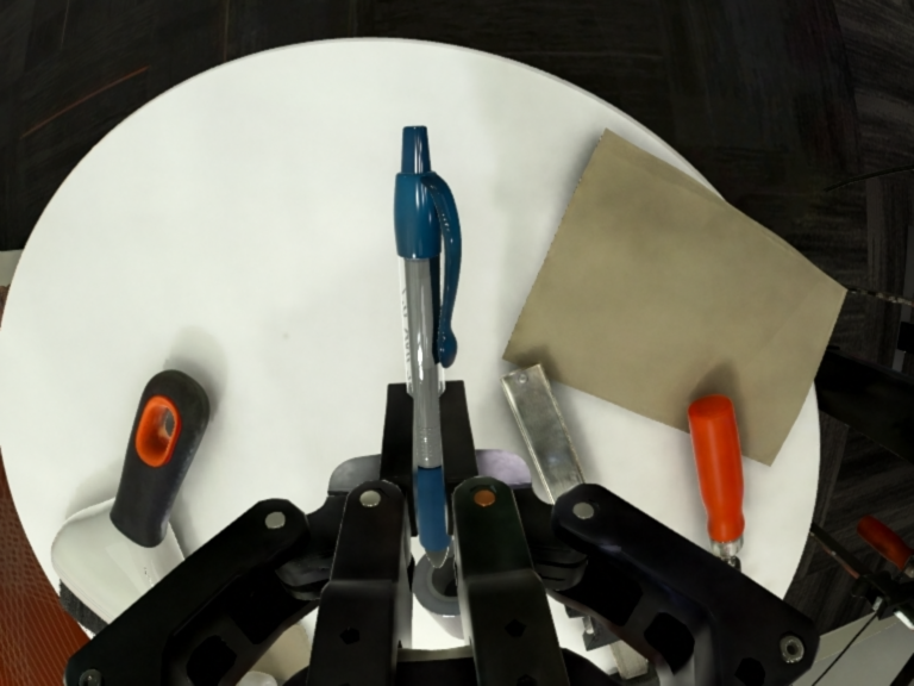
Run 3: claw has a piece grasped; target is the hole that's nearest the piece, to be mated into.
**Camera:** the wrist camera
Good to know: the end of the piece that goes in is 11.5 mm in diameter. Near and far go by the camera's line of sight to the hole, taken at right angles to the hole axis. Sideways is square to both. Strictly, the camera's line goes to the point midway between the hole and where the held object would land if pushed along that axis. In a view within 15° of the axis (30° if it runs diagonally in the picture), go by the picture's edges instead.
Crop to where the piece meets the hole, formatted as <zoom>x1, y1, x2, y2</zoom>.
<zoom>340, 500, 470, 630</zoom>
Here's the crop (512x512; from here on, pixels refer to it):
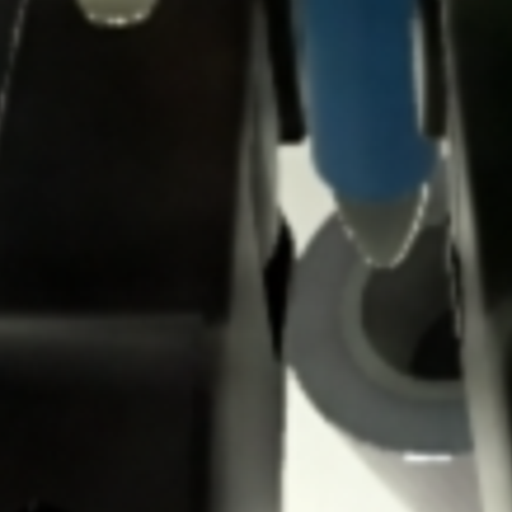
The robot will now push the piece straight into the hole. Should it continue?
No. Tilt the piece's back end 16 degrees to the left, pivoting on its leading end. Move the piece 2.7 mm to the right and 3.9 mm toward the viewer. Then slide it straight in.
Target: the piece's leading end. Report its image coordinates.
(383, 251)
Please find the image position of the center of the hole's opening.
(447, 300)
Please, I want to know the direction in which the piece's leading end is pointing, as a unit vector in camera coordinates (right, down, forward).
[0.01, 0.89, 0.46]
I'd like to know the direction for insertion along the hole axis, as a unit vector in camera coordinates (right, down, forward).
[0.23, 0.78, 0.58]
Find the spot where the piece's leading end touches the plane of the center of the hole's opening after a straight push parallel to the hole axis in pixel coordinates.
(405, 285)
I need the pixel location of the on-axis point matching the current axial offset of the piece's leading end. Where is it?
(426, 266)
